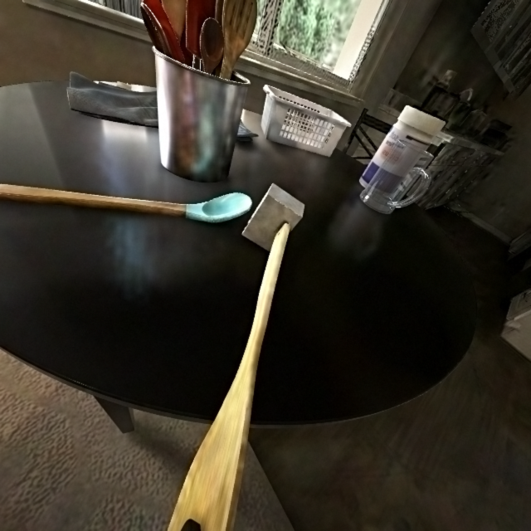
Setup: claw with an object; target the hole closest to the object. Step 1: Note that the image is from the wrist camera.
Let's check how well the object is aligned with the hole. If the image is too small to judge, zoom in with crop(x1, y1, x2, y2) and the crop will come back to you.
crop(240, 190, 340, 290)
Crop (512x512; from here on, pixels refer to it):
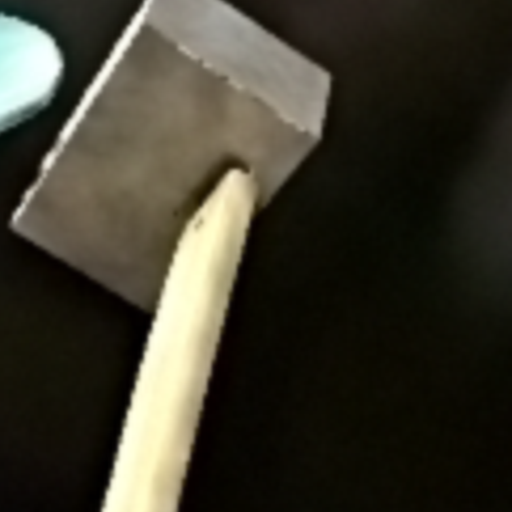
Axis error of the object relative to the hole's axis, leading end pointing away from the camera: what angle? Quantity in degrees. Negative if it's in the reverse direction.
0
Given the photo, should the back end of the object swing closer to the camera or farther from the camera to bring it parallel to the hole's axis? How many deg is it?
0 degrees
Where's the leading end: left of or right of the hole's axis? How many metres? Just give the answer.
Right, 0.003 m
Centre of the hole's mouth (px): (212, 196)
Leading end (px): (221, 206)
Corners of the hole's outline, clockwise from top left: (224, 147), (258, 170), (201, 241), (168, 220)
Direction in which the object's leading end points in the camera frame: [0.20, -0.65, 0.73]
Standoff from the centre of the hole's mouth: 0.002 m
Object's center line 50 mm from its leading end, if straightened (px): (188, 320)
